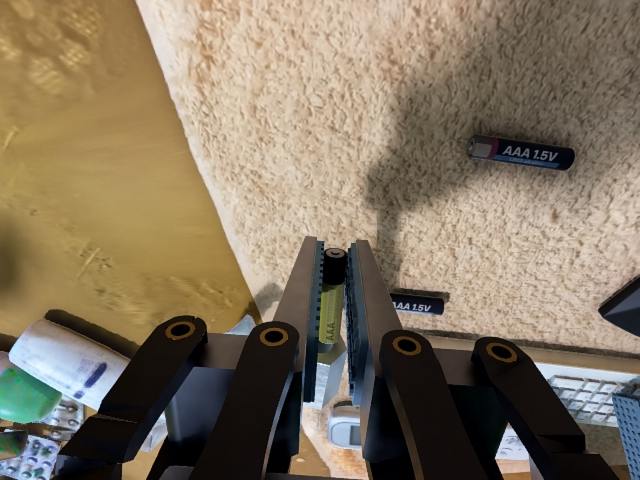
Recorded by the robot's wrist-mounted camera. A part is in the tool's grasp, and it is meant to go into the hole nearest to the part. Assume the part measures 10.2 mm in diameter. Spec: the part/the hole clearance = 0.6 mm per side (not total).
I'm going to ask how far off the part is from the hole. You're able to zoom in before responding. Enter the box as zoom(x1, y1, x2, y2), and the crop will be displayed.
zoom(260, 260, 370, 370)
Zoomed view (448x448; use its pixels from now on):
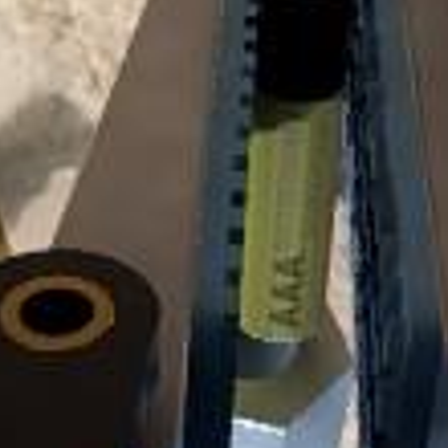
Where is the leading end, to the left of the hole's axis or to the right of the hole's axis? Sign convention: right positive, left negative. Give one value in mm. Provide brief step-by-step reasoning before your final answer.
Leading end at (277, 312), hole at (245, 337)
Gap along the axis ≈ 2.2 mm
Pushed straight in, it lands at (275, 326)
Its miss has a component of 27.6 px right
Scale that way ≈ 9.15 px/mm
Offset = 27.6 / 9.15 = 3.0 mm
=> 3.0
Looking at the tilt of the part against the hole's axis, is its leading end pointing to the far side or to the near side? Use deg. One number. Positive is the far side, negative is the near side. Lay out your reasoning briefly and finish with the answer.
If it were straight, the part would be seen about 42° from end-on
It's seen about 48° from end-on
Its tail end leans 48 - 42 = 6° to the far side, so its leading end points to the near side
=> -6
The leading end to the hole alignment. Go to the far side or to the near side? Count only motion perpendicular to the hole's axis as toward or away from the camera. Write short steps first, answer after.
Leading end at (277, 312), hole at (245, 337)
Gap along the axis ≈ 2.2 mm
Pushed straight in, it lands at (275, 326)
Its miss has a component of 15.7 px to the far side
Scale that way ≈ 7.1 px/mm
Offset = 15.7 / 7.1 = 2.2 mm
=> near side
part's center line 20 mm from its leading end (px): (290, 164)
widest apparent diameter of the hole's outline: 106 px
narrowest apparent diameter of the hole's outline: 82 px
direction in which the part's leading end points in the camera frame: [-0.06, 0.89, 0.46]
